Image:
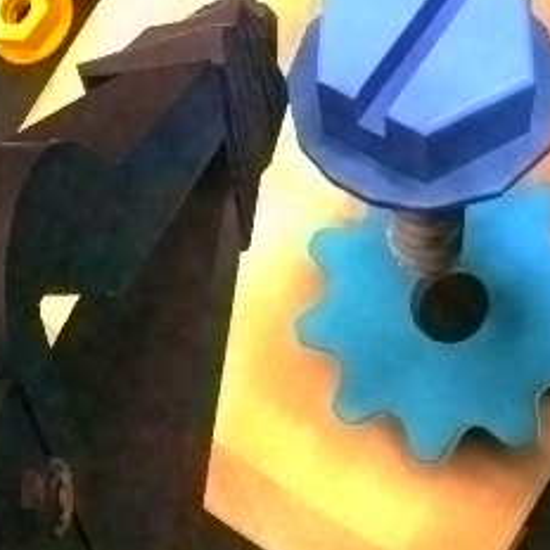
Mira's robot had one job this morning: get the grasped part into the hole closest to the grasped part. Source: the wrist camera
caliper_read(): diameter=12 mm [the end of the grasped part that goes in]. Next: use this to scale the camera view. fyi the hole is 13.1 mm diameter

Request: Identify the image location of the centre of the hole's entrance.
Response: [449, 304]
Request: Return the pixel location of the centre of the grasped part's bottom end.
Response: [428, 249]
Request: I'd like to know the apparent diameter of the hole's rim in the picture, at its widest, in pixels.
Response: 79 px
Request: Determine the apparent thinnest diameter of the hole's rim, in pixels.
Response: 77 px
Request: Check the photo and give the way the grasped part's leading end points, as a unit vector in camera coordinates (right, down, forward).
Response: [0.03, 0.55, 0.83]
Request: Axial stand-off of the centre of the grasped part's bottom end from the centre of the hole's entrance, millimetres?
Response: Can't tell exactly from nearly end-on: roughly 0 to 17 mm. A side view would settle it.
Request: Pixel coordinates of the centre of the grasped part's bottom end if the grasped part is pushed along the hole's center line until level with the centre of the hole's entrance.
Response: [438, 259]
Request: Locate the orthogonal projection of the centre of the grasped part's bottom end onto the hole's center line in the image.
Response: [439, 296]
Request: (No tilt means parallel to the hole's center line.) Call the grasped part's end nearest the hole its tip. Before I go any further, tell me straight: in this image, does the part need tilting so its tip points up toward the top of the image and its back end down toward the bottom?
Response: Yes
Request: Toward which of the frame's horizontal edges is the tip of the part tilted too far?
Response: Toward the bottom edge
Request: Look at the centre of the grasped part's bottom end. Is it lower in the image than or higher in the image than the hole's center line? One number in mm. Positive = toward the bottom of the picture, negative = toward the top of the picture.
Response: -7.7
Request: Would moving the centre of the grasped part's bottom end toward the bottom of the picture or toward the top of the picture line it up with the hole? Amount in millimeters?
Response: down, 7.7 mm
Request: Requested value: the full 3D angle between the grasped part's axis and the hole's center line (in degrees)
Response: 18 degrees
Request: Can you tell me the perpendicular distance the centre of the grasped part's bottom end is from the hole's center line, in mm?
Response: 7.9 mm
